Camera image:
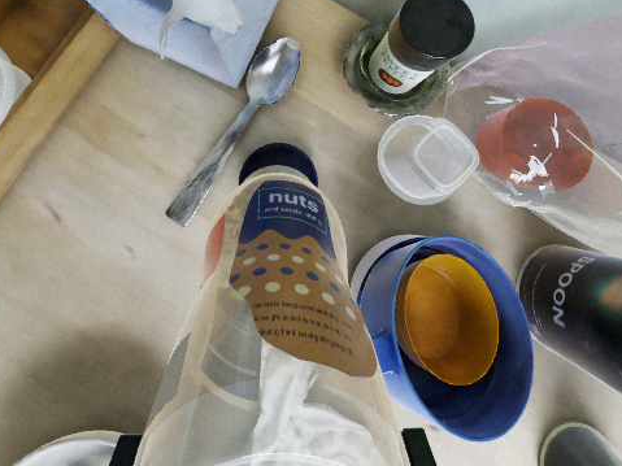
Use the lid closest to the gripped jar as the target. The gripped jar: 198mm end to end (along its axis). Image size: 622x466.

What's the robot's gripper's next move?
Tilt the gripped jar's rear end 22 degrees up in the image, pivoting on its leading end. Shift the gripped jar 1 mm right and 16 mm up in the image. Then push it straight in.
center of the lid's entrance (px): (278, 182)
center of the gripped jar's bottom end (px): (277, 203)
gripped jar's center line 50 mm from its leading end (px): (276, 239)
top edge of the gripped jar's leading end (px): (277, 164)
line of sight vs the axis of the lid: 0 degrees
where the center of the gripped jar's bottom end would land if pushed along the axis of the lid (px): (277, 202)
